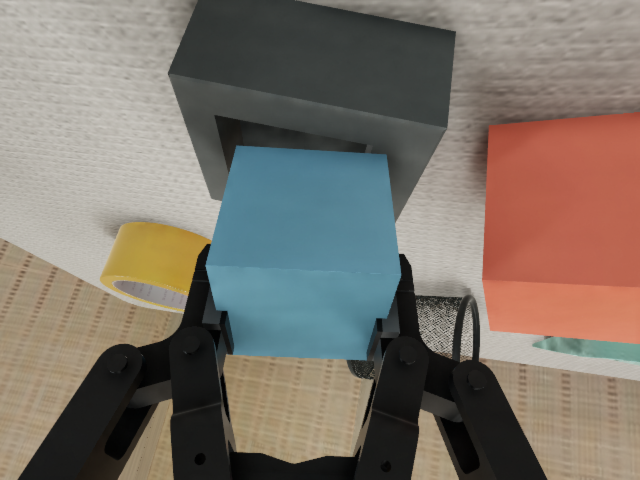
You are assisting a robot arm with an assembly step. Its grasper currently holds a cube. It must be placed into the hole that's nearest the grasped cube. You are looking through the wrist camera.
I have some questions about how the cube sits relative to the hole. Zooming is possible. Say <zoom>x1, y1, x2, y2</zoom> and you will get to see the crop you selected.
<zoom>100, 0, 480, 380</zoom>
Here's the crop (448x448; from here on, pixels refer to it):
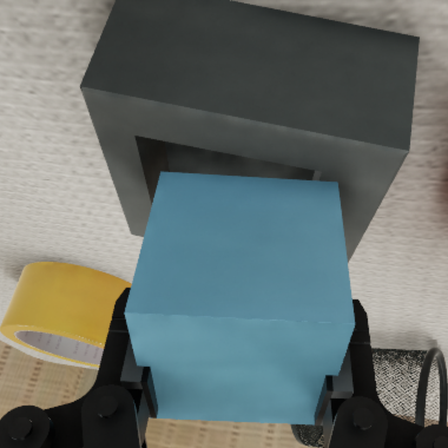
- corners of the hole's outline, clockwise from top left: (134, 135), (321, 171), (296, 254), (156, 227)
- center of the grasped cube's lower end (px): (246, 240)
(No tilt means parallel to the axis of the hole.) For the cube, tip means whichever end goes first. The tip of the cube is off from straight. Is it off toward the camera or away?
away
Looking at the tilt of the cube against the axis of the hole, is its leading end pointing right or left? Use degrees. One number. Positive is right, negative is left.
-6
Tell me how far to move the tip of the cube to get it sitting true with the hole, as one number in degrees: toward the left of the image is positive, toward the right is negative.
-6°
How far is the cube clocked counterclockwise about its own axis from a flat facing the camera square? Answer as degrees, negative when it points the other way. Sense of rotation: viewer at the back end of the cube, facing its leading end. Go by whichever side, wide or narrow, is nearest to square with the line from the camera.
0
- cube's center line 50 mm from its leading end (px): (238, 378)
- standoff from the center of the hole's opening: 12.2 mm
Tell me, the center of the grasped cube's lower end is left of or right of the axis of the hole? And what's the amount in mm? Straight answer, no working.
right, 8.6 mm
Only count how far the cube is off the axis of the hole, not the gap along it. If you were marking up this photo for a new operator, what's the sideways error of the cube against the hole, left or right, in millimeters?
Right, 8.6 mm
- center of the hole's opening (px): (227, 203)
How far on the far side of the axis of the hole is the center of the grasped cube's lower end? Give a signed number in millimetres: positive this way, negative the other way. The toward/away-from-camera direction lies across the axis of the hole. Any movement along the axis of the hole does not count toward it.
-1.5
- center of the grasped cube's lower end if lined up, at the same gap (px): (219, 235)
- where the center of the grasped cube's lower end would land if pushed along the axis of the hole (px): (253, 207)
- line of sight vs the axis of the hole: 60 degrees
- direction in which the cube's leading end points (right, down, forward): [0.02, -0.76, 0.65]
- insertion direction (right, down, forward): [0.18, -0.90, 0.38]
